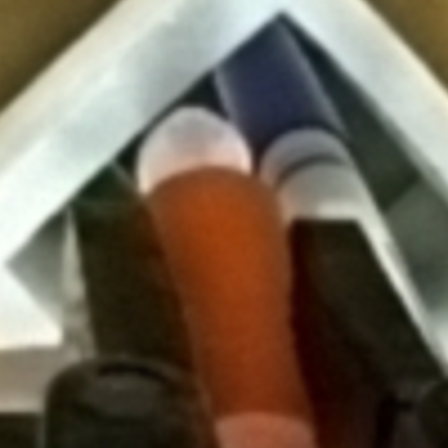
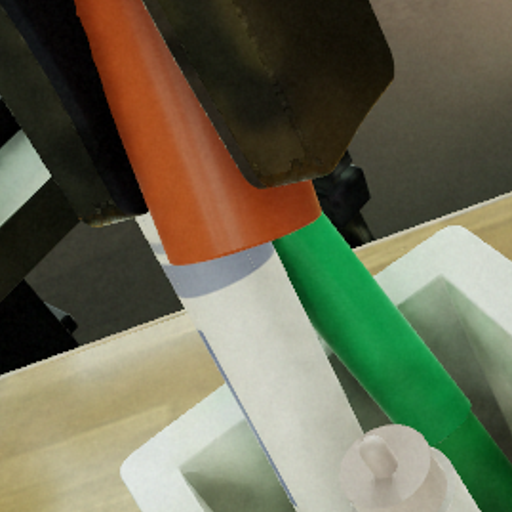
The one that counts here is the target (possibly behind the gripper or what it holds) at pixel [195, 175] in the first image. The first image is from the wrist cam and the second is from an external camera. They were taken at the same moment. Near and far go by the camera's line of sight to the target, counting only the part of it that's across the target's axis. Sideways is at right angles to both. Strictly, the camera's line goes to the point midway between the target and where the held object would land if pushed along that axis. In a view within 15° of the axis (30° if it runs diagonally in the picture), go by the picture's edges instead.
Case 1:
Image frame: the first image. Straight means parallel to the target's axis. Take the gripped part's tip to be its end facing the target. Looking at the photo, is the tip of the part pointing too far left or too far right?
It's pointing too far left.
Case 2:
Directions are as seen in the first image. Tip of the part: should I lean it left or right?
Right.
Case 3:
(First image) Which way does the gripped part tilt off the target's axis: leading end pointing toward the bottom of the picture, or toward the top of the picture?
Up
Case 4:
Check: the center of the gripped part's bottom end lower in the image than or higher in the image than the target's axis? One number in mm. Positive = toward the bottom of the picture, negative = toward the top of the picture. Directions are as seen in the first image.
-0.1
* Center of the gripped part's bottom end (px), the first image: (206, 227)
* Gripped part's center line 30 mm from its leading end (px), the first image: (244, 444)
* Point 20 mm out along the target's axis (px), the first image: (204, 207)
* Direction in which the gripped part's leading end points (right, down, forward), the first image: [0.03, -0.62, 0.78]
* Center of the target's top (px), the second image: (368, 441)
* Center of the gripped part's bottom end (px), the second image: (246, 239)
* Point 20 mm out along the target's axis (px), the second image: (294, 321)
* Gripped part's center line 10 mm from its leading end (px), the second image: (209, 136)
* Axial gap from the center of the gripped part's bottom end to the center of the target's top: 31.6 mm
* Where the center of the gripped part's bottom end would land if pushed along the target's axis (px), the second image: (371, 442)
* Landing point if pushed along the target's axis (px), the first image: (191, 174)
